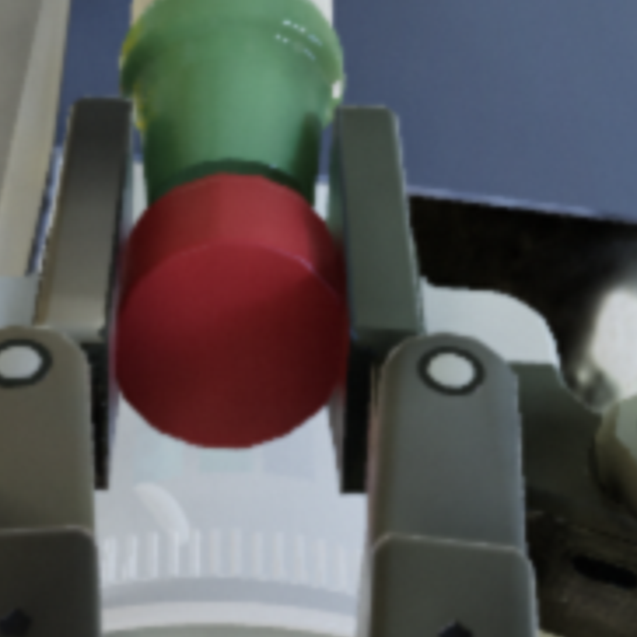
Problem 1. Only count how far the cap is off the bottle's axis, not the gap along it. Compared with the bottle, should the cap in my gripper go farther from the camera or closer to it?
It should go closer to the camera.
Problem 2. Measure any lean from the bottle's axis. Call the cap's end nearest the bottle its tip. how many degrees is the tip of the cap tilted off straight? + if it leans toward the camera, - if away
-23°
